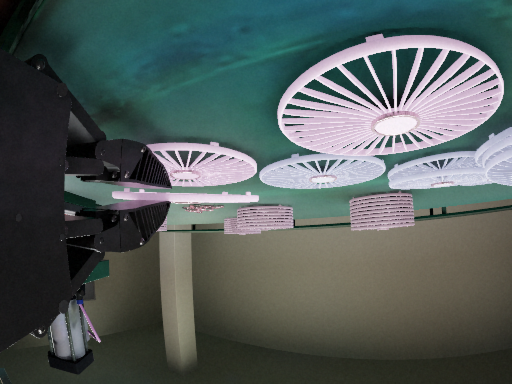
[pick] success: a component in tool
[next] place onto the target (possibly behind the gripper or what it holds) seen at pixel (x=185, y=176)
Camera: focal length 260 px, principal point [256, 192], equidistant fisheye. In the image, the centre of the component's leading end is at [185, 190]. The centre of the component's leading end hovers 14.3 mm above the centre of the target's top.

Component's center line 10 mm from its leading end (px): [185, 200]
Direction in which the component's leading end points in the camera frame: [0.03, -1.00, 0.01]
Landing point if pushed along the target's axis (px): [186, 176]
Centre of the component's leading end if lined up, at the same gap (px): [184, 190]

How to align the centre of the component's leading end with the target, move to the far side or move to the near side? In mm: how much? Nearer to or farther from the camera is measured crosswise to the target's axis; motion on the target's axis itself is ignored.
Can't tell exactly from this view: probably between 6.0 mm to the near side and 13.0 mm to the far side. I'd look again from closer, or from another side.

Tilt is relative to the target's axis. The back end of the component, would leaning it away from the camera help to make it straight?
No
